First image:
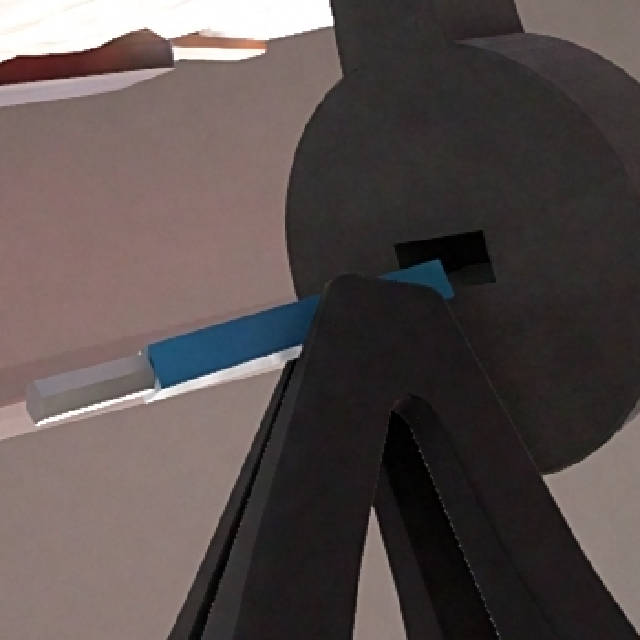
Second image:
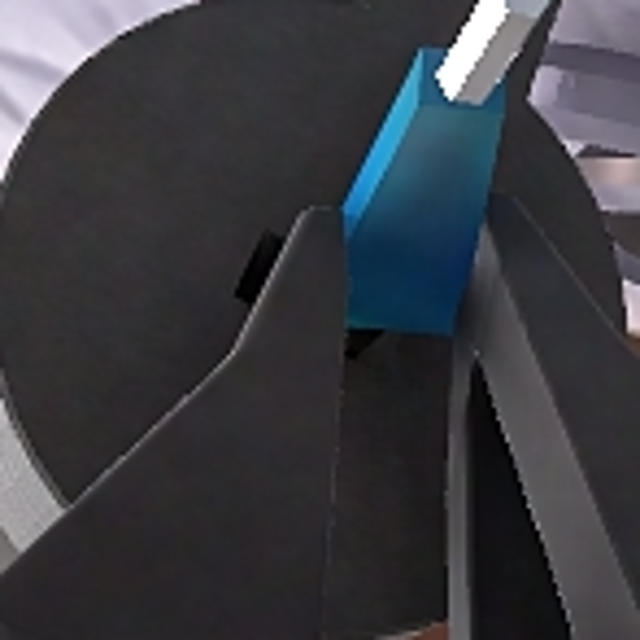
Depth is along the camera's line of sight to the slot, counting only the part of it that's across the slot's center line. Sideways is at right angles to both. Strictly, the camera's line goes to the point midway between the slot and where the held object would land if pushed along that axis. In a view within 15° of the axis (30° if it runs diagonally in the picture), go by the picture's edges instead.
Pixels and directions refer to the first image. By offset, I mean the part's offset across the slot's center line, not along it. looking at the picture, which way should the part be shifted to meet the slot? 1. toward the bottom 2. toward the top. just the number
2
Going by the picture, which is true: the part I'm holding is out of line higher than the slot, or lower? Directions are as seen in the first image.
lower
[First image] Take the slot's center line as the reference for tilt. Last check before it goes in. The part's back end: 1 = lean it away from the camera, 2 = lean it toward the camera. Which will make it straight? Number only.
2
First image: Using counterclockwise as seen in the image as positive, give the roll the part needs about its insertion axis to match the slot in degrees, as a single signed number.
-17
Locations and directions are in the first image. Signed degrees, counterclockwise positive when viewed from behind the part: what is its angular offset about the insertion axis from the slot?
+17
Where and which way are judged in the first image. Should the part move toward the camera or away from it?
away
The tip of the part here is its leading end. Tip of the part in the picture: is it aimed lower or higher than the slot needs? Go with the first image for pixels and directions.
lower
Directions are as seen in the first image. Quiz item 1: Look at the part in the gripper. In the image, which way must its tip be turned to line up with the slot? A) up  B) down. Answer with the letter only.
A
